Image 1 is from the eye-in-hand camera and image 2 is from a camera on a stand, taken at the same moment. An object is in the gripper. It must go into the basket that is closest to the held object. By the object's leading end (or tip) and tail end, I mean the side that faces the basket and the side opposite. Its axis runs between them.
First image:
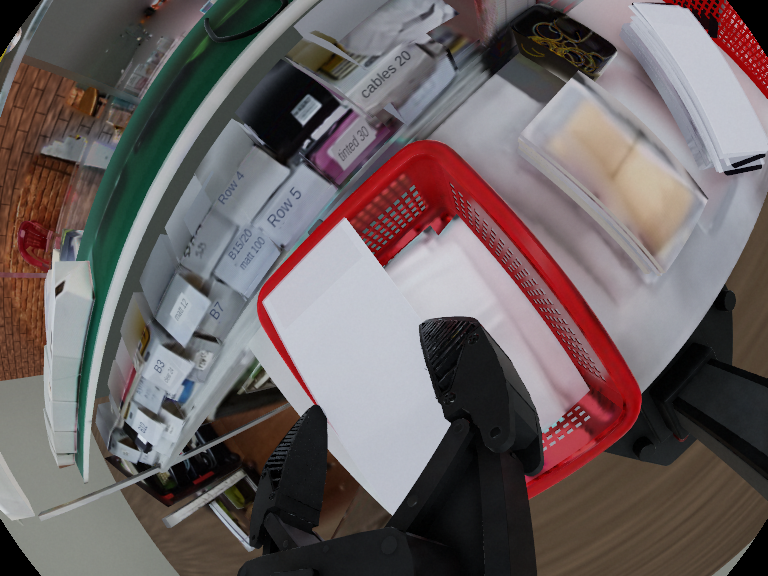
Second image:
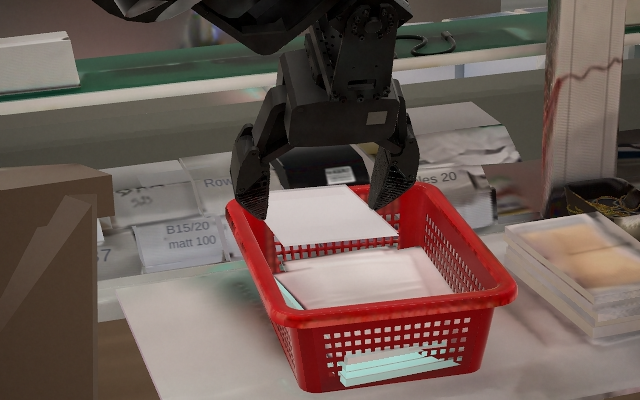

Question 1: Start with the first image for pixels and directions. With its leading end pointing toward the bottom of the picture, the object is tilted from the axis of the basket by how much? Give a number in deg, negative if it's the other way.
+7
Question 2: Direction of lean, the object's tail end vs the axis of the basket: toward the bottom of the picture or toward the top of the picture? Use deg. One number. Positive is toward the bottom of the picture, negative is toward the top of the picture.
-7
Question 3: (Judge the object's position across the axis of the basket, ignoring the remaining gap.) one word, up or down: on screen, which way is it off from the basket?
down
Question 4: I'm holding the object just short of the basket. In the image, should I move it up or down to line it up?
up
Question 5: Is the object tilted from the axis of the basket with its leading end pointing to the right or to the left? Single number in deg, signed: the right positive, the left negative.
+5
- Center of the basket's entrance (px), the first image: (439, 363)
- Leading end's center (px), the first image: (368, 371)
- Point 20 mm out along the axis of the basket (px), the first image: (434, 371)
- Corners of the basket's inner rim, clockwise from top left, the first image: (264, 305), (425, 146), (635, 411), (438, 529)
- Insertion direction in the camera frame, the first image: [0.33, 0.00, 0.95]
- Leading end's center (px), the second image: (316, 214)
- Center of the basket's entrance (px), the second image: (363, 242)
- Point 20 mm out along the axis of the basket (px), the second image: (362, 218)
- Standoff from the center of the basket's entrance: 18.8 mm
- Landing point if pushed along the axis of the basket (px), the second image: (317, 235)
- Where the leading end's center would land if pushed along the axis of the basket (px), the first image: (379, 364)
